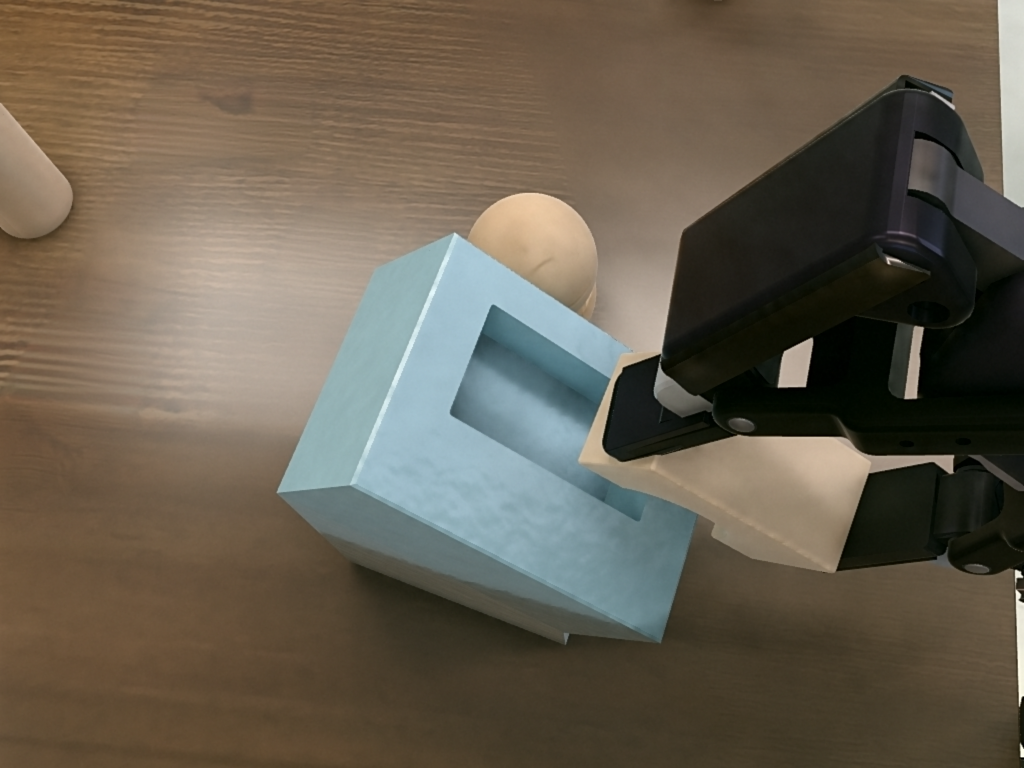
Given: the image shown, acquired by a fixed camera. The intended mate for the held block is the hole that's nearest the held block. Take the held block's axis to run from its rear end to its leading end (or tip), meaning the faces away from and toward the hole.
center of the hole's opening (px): (568, 416)
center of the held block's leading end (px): (688, 459)
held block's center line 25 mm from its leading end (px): (757, 464)
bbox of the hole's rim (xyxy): [448, 302, 672, 522]
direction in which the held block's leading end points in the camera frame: [-0.50, 0.01, 0.86]
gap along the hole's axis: 13.0 mm
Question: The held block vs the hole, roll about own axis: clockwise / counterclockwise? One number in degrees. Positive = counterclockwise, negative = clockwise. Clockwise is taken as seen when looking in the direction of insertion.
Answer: 1
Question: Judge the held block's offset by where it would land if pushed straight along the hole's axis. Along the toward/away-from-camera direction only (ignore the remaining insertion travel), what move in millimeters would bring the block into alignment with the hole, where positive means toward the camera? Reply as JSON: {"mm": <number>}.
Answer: {"mm": 25.9}
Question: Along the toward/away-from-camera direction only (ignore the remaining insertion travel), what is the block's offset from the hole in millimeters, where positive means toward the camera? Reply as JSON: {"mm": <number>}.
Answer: {"mm": -25.9}
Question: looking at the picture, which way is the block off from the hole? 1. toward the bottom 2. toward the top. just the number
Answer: 1
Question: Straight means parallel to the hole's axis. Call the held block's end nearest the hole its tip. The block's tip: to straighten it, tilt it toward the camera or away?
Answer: Toward, by 4°.
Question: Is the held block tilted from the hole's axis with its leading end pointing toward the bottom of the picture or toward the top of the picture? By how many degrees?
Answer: up, 6°
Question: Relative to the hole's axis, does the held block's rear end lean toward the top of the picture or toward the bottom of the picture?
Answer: down
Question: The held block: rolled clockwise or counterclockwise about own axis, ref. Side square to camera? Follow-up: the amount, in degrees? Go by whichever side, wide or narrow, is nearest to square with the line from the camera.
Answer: clockwise, 21°
